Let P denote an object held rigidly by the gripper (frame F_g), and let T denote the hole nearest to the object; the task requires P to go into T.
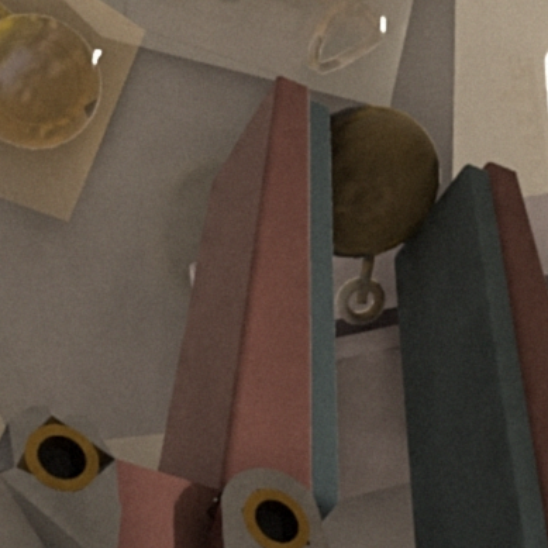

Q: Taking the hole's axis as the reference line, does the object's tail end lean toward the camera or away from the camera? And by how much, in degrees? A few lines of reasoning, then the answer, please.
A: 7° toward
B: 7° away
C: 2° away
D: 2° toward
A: If it were straight, the object would be seen about 54° from end-on
It's seen about 61° from end-on
Its tail end leans 61 - 54 = 7° away from the camera, so its leading end points toward the camera
Answer: B
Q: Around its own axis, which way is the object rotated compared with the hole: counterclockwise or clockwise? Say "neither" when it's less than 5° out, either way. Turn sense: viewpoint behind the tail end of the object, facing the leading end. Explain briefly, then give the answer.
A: Across its leading end, its midline runs from (340, 324) to (380, 321)
Matched to the hole, that would run from (341, 326) to (379, 320)
So it's rolled about 9° clockwise
Answer: clockwise
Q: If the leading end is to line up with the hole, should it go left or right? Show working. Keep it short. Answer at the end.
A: Leading end at (360, 323), hole at (364, 322)
Gap along the axis ≈ 0.2 mm
Pushed straight in, it lands at (360, 324)
Its miss has a component of 4.7 px left
Scale that way ≈ 7.3 px/mm
Offset = 4.7 / 7.3 = 0.6 mm
Answer: right
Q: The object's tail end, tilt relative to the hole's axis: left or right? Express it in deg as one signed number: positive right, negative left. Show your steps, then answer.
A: Leading end at (360, 323)
30 mm back along its center line: (363, 117)
If it were straight, that would be at (359, 128)
The difference has a component of 3.8 px right
At about 7.91 px/mm, that's 3.8 / 7.91 = 0.5 mm
Its tail end leans asin(0.5 / 30) = 1° that way, so its leading end points left
Answer: 1
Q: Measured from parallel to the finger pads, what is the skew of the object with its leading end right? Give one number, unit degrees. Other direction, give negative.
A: 26
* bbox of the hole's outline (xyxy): [283, 299, 444, 347]
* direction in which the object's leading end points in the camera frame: [0.01, 0.92, 0.40]
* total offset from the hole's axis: 0.8 mm
